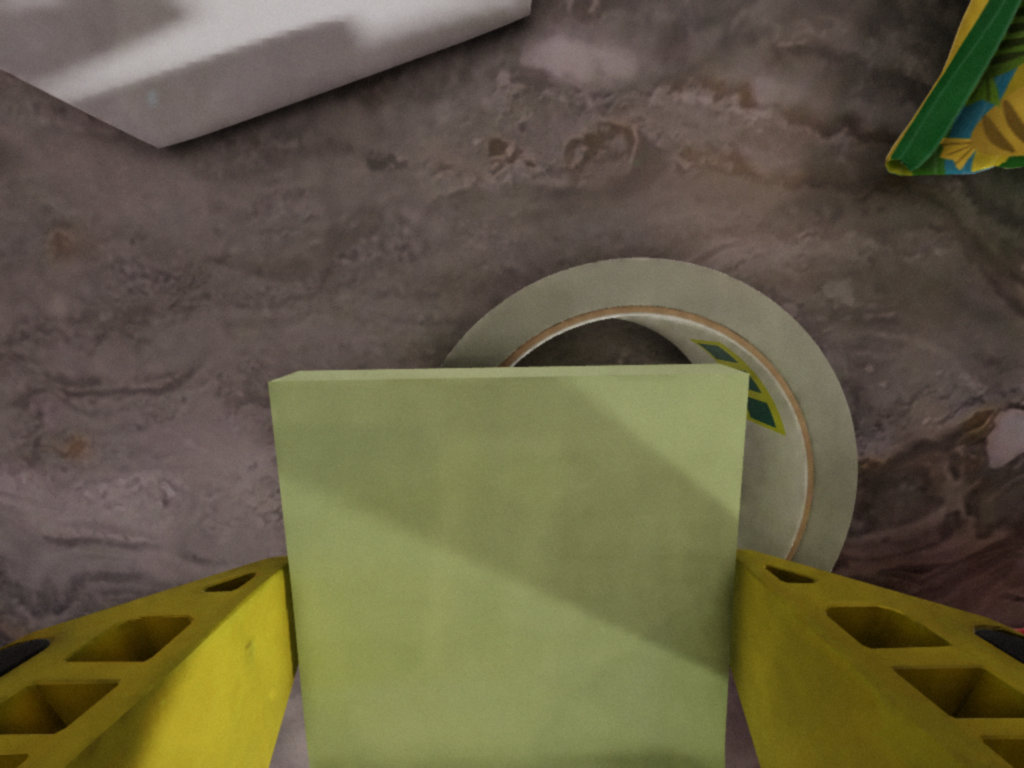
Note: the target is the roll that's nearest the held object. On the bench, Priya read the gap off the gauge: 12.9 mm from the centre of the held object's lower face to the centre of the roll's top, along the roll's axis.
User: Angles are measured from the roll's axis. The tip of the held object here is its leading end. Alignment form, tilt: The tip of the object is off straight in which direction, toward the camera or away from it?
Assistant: The tip is off straight by 3° toward the camera.
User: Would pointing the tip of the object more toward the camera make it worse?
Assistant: Yes
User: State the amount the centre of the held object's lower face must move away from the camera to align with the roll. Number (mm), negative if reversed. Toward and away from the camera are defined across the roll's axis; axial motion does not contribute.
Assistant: -0.2
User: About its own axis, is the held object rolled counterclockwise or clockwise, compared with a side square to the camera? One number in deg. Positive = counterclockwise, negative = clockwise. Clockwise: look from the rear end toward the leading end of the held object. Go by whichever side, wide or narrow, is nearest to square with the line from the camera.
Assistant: 1
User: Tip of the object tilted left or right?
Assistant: Right
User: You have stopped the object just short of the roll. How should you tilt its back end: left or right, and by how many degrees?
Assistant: Right, 2°
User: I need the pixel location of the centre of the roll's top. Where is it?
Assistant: (632, 489)
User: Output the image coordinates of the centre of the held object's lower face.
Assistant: (512, 558)
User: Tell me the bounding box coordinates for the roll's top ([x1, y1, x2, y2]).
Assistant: [406, 257, 860, 694]
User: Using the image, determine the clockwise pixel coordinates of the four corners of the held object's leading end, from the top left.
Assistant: (297, 370), (720, 363), (698, 720), (333, 724)
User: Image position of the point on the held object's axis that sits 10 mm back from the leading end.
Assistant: (512, 589)
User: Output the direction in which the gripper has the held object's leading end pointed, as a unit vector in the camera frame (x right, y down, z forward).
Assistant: [0.00, -0.19, 0.98]
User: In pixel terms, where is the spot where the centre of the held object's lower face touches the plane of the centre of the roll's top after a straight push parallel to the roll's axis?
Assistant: (511, 529)
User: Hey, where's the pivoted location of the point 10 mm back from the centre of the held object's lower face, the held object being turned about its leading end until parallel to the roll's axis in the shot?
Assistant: (512, 586)
